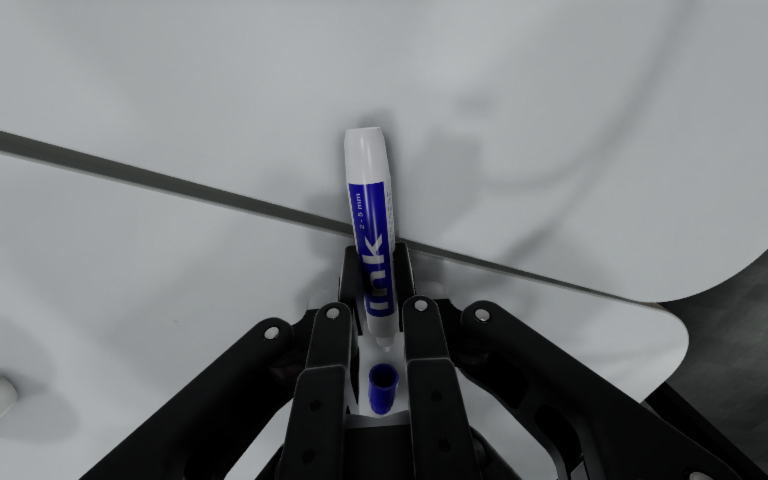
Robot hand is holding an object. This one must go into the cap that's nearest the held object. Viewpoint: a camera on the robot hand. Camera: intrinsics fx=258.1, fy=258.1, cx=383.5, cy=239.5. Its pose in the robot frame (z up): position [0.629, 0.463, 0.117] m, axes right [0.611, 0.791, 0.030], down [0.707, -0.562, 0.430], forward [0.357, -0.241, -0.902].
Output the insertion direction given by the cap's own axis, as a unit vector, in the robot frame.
[0.74, -0.67, 0.00]
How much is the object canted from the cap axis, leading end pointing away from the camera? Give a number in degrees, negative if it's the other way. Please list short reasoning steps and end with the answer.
If it were straight, the object would be seen about 42° from end-on
It's seen about 40° from end-on
Its back end leans 42 - 40 = 2° towards the camera, so its leading end points away from the camera
Final answer: 2
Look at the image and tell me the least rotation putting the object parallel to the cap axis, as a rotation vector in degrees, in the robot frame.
[-1, -1, -9]
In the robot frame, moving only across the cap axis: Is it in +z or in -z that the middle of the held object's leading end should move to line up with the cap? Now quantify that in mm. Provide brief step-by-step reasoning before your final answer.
Move right ≈ 0.1 mm, along [0.66, 0.74, 0.13]
Move away from the camera ≈ 0.3 mm, along [0.09, 0.09, -0.99]
z: 0.1 × 0.13 + 0.3 × -0.99 = -0.3 mm
Final answer: -z, 0.3 mm
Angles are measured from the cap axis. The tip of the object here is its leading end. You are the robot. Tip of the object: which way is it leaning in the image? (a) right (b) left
a
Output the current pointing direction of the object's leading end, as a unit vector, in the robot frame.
[0.84, -0.55, -0.02]
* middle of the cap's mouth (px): (383, 376)
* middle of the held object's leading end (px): (386, 348)
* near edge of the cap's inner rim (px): (382, 387)
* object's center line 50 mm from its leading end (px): (379, 277)
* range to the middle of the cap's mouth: 17.9 cm
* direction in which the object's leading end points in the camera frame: [0.08, 0.89, 0.45]
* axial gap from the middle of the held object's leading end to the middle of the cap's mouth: 23.7 mm
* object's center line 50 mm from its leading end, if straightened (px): (395, 275)
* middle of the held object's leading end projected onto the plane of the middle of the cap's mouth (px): (383, 376)
